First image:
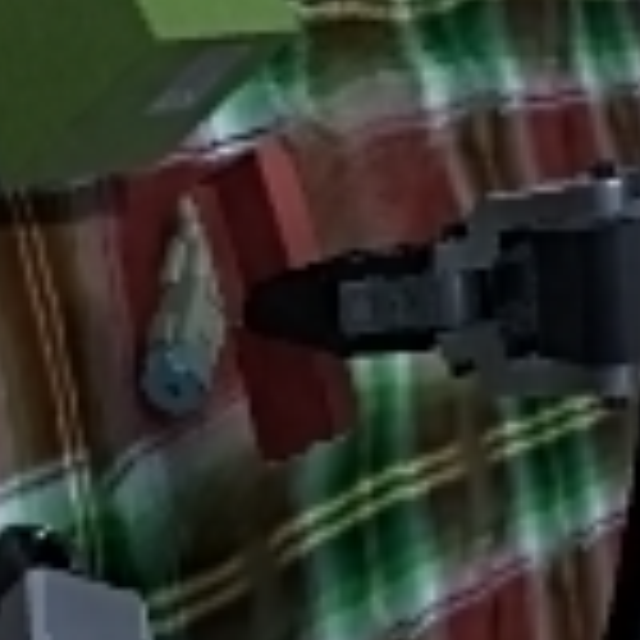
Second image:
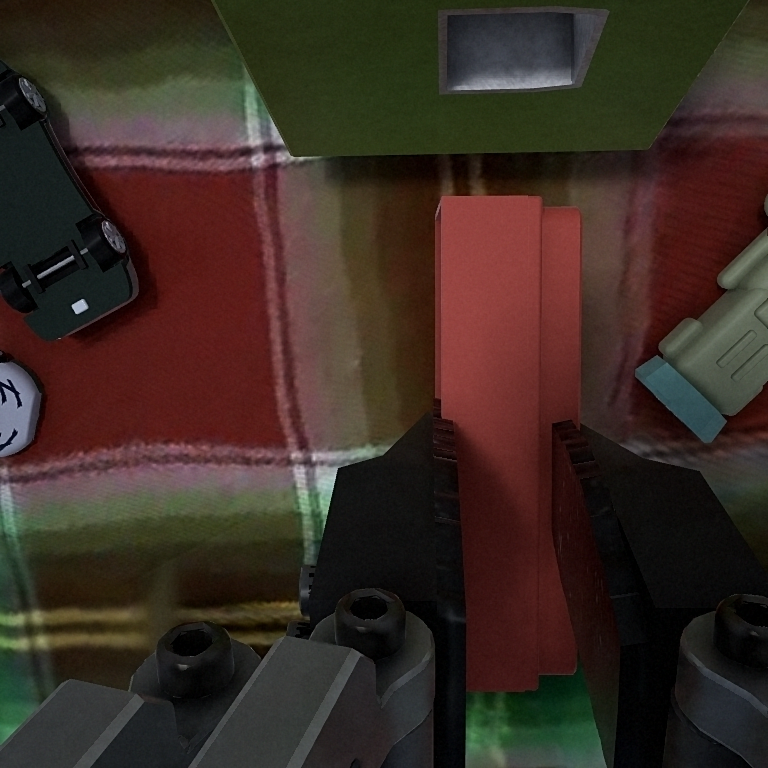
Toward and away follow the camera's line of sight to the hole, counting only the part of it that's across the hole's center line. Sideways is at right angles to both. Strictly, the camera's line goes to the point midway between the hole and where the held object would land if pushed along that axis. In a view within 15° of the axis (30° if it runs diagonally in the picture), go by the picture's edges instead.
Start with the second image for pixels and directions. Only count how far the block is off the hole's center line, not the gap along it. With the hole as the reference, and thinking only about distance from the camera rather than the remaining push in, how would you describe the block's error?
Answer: Closer to the camera than the target
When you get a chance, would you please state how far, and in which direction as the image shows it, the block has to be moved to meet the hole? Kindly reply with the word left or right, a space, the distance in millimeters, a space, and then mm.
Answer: right 2.0 mm
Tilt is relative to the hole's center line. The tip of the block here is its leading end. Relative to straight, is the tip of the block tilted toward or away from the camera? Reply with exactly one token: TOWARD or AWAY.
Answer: TOWARD
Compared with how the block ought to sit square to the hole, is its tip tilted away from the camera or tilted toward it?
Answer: Toward it
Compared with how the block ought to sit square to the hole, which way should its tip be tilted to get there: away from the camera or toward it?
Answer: Away from the camera
